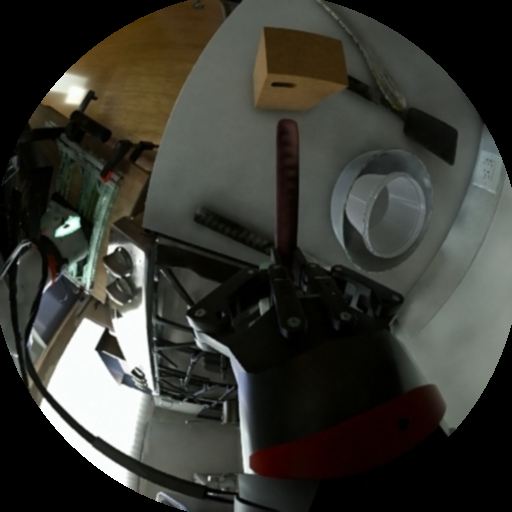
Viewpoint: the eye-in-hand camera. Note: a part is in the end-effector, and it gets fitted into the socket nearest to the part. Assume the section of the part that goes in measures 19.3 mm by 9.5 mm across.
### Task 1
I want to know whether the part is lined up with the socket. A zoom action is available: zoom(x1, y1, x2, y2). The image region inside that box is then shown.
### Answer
zoom(210, 60, 370, 220)
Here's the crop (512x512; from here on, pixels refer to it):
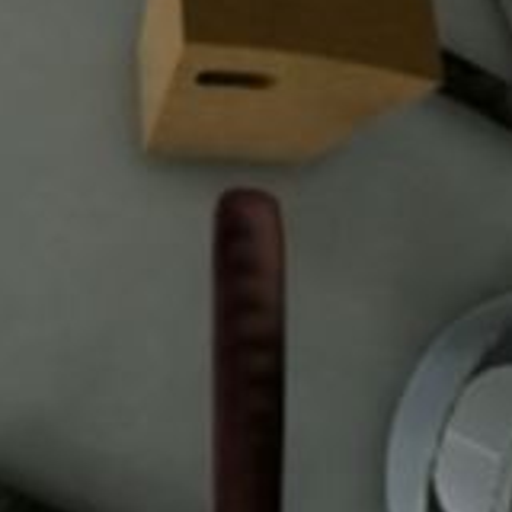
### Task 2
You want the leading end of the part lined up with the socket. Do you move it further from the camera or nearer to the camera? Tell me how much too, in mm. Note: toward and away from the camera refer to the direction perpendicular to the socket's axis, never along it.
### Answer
Hard to tell from this view: somewhere between 7 mm nearer and 4 mm further. I'd look again from closer, or from another side.
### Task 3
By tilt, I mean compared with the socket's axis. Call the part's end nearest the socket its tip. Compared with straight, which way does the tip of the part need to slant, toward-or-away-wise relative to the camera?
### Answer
Toward the camera
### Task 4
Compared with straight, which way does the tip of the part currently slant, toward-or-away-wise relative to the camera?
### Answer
Away from the camera
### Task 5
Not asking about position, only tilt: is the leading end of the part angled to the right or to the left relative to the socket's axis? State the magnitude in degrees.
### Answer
0 degrees
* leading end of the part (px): [244, 190]
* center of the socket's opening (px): [236, 80]
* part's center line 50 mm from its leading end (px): [250, 373]
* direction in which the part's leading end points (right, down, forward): [-0.04, -0.90, -0.43]
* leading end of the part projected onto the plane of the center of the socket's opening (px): [238, 80]
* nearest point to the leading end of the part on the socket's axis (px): [243, 190]
